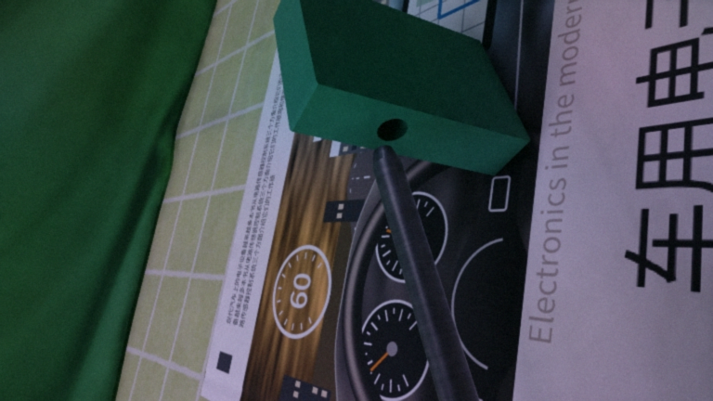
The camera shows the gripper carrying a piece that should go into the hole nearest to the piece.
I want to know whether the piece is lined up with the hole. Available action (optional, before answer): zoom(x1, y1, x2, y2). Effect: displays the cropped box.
zoom(230, 40, 470, 280)
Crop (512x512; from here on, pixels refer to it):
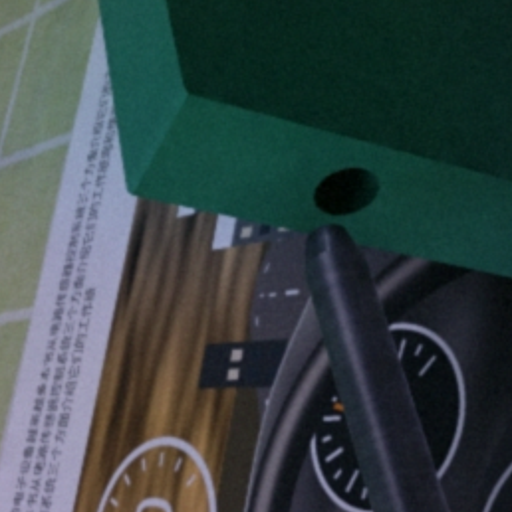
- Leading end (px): (326, 237)
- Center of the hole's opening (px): (346, 192)
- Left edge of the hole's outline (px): (314, 202)
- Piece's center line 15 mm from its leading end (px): (367, 370)
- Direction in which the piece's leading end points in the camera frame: [-0.21, -0.83, 0.51]
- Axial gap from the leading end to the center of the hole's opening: 7.0 mm
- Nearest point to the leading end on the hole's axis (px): (362, 243)
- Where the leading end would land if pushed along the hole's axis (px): (311, 185)
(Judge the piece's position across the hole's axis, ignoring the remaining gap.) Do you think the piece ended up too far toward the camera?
Yes
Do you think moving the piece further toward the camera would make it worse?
Yes
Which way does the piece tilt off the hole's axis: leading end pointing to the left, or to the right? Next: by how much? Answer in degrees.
1° left
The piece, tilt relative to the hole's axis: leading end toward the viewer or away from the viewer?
Toward
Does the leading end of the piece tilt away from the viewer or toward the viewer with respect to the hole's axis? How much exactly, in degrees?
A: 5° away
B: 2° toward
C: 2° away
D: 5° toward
D
